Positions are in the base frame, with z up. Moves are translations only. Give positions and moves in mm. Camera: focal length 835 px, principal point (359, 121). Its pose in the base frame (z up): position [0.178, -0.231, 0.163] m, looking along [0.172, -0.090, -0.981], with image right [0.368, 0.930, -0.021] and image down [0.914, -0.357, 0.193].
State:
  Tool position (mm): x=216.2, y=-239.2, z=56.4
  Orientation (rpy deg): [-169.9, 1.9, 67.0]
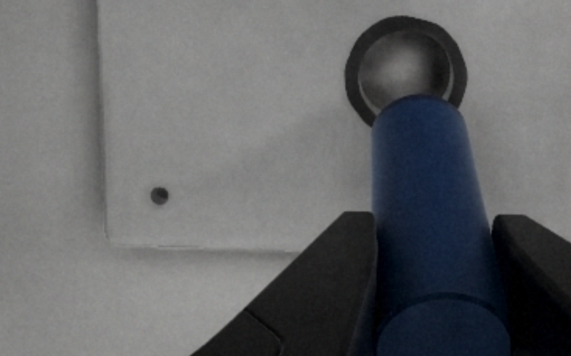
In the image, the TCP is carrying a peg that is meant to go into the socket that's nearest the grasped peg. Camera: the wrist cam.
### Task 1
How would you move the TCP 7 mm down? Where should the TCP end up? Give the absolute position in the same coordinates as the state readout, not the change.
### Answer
x=216.2, y=-239.2, z=49.4

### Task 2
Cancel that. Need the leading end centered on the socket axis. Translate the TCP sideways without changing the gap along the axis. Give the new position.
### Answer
x=208.3, y=-238.0, z=56.4
